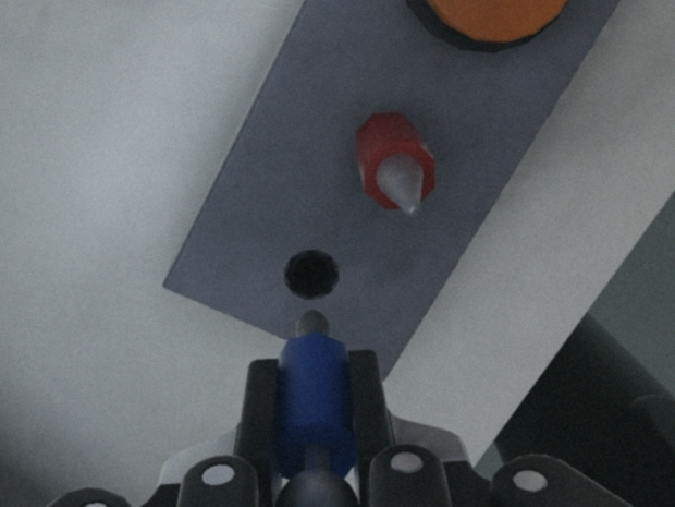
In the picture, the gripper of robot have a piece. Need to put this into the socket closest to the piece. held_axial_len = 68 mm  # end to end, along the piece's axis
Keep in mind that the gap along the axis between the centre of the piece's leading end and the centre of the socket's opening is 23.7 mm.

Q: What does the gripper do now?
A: Swing the piece's rear end 5.5° to the near side, pivoting on its leading end. Then guide it straight in.
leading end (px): (312, 317)
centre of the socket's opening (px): (311, 274)
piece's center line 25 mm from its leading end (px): (314, 383)
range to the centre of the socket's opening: 20.9 cm
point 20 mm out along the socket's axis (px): (312, 309)
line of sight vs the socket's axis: 25.6°
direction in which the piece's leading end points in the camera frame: [-0.06, -0.42, 0.90]
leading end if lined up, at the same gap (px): (312, 316)
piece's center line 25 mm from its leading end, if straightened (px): (314, 374)
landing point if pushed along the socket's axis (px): (311, 275)
